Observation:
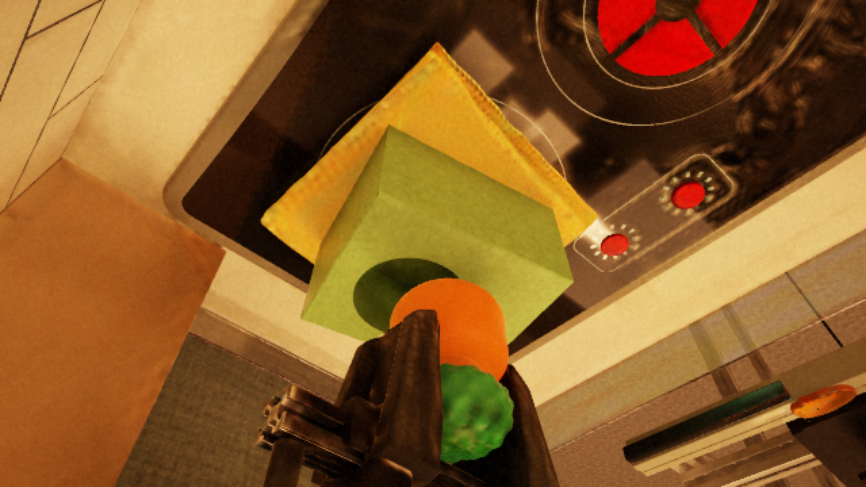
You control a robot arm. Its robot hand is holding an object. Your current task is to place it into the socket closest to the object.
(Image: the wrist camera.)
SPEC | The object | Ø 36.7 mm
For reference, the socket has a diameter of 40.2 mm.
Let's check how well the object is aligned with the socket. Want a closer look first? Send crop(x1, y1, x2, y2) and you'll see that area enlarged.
crop(290, 150, 600, 460)
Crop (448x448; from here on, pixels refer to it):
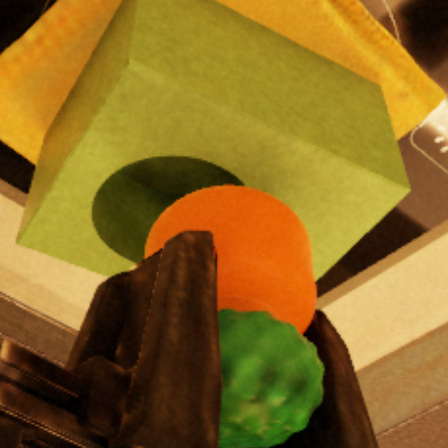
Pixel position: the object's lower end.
(227, 236)
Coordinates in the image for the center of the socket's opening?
(174, 217)
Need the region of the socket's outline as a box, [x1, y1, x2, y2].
[91, 155, 257, 271]
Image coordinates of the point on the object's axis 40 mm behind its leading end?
(231, 393)
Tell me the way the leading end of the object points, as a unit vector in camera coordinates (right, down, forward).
[0.00, -0.63, 0.78]
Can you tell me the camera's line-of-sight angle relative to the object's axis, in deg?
46.5 degrees
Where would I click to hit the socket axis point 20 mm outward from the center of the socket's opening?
(170, 282)
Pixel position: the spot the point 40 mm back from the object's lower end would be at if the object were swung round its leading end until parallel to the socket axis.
(230, 395)
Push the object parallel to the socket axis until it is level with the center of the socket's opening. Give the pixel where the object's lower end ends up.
(227, 201)
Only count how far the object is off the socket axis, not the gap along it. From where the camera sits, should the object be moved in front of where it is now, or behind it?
behind
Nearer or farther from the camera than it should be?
nearer
